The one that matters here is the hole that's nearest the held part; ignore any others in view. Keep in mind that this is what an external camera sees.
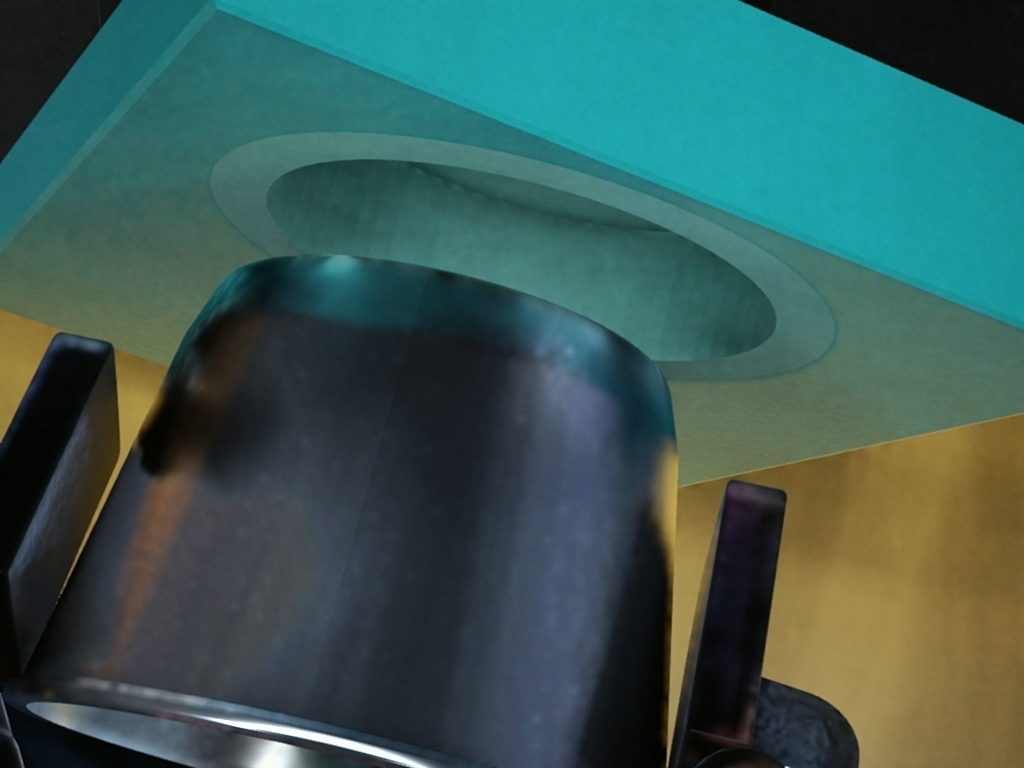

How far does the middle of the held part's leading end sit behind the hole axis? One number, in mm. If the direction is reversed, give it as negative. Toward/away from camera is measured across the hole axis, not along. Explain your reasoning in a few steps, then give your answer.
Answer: Leading end at (446, 336), hole at (519, 268)
Gap along the axis ≈ 13.1 mm
Pushed straight in, it lands at (473, 239)
Its miss has a component of 16.8 px toward the viewer
Scale that way ≈ 2.36 px/mm
Offset = 16.8 / 2.36 = 7.1 mm
Answer: -7.1
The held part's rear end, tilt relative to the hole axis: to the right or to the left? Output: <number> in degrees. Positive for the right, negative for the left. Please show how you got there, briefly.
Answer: Leading end at (446, 336)
50 mm back along its center line: (349, 732)
If it were straight, that would be at (340, 731)
The difference has a component of 9.2 px to the right
At about 8.48 px/mm, that's 9.2 / 8.48 = 1.1 mm
Its rear end leans asin(1.1 / 50) = 1° that way, so its leading end points to the left
Answer: 1
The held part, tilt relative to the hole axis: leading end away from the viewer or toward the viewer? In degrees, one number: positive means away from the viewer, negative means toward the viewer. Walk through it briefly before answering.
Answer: If it were straight, the held part would be seen about 75° from end-on
It's seen about 74° from end-on
Its rear end leans 75 - 74 = 1° toward the viewer, so its leading end points away from the viewer
Answer: 1
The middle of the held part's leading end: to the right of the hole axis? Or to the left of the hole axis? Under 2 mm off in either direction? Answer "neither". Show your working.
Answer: Leading end at (446, 336), hole at (519, 268)
Gap along the axis ≈ 13.1 mm
Pushed straight in, it lands at (473, 239)
Its miss has a component of 52.5 px to the left
Scale that way ≈ 7.89 px/mm
Offset = 52.5 / 7.89 = 6.7 mm
Answer: Left
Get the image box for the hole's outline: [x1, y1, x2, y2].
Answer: [267, 159, 776, 360]
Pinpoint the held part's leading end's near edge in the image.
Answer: (461, 268)
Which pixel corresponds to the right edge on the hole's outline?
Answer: (771, 336)
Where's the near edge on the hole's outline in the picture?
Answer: (545, 185)
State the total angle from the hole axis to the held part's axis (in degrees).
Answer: 2°
